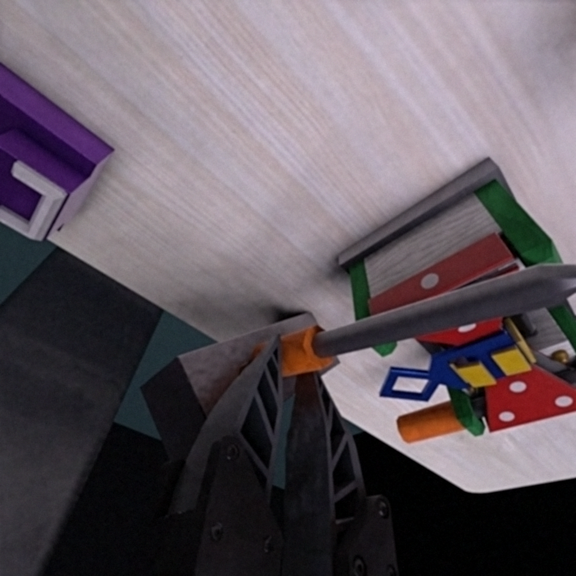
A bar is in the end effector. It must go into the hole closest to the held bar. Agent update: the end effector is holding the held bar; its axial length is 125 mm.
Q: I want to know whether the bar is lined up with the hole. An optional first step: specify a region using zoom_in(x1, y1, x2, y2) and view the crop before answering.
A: zoom_in(200, 260, 360, 420)
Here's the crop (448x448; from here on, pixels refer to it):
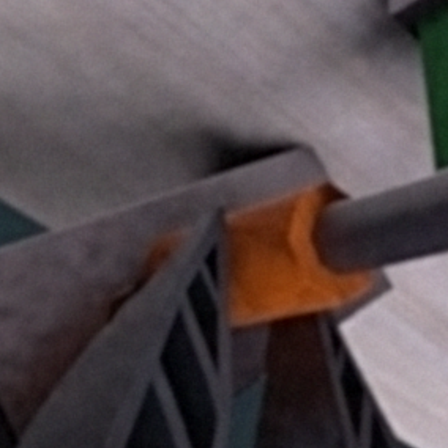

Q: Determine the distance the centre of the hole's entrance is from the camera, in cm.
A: 16.4 cm

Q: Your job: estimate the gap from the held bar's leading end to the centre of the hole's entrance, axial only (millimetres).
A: 3.9

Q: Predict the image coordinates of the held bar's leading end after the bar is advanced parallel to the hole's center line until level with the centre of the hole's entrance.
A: (168, 291)

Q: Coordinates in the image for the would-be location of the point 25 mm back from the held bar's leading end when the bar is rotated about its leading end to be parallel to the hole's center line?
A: (280, 221)

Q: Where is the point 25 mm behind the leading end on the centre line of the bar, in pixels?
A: (274, 257)

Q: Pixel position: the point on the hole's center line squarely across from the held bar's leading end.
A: (165, 327)

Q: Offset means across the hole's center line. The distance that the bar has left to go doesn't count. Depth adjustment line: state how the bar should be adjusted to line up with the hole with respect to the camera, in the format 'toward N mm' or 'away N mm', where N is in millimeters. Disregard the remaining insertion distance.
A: toward 9.1 mm

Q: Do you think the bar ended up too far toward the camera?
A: No

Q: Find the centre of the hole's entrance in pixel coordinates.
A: (151, 336)

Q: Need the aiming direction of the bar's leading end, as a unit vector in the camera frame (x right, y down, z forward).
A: [-0.63, 0.31, 0.71]

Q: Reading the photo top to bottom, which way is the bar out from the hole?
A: Toward the top

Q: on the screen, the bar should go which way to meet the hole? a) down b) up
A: a

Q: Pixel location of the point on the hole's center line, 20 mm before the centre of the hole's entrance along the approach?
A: (228, 289)

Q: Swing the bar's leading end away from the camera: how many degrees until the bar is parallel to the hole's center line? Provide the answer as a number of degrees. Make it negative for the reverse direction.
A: -12

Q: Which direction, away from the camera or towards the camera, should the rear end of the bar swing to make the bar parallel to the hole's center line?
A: Away

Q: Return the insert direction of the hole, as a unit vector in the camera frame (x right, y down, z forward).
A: [-0.67, 0.52, 0.53]

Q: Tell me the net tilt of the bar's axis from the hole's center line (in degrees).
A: 16
